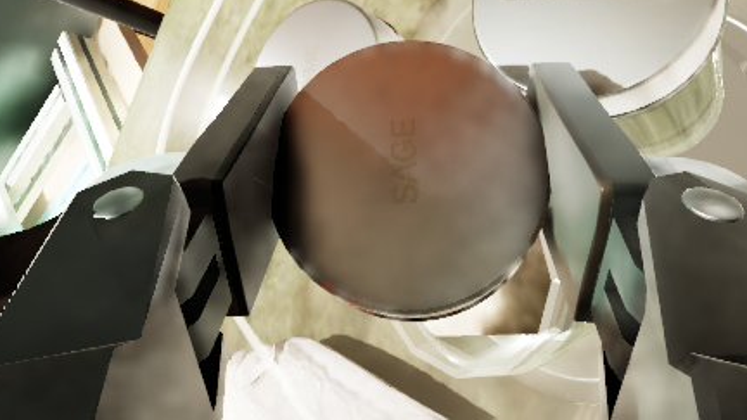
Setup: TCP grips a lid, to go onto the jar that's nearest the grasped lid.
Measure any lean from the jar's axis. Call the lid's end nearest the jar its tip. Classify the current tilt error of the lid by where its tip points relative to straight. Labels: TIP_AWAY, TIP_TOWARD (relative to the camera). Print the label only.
TIP_AWAY
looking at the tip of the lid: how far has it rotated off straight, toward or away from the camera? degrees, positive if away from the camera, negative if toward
+26°
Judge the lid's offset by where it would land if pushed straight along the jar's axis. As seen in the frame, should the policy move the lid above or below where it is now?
Below
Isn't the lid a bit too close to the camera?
No
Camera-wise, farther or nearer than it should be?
Farther
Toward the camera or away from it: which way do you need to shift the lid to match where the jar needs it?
Toward
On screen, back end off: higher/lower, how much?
Higher, 10°
